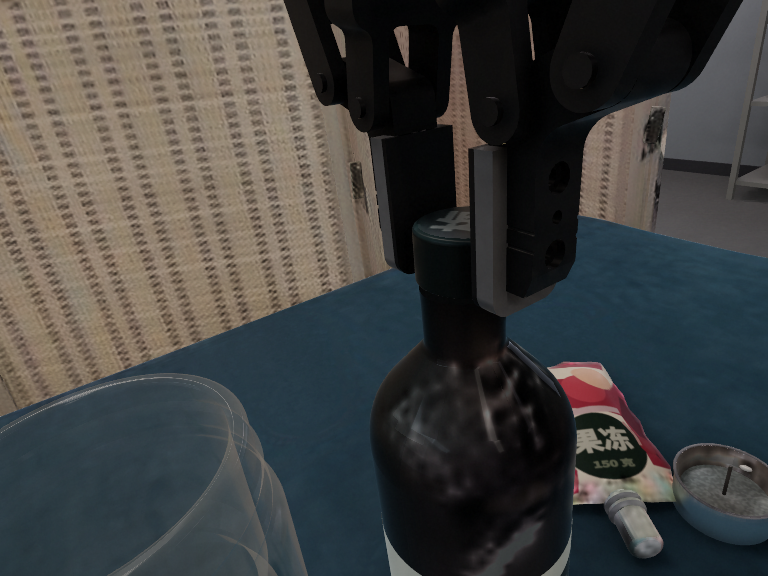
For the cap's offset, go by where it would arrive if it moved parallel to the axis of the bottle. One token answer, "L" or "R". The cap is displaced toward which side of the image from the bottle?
R
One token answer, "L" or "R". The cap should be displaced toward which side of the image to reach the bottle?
L
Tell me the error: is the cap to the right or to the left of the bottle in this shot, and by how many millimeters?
To the right, 2.7 millimeters
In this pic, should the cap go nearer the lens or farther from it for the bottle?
Farther
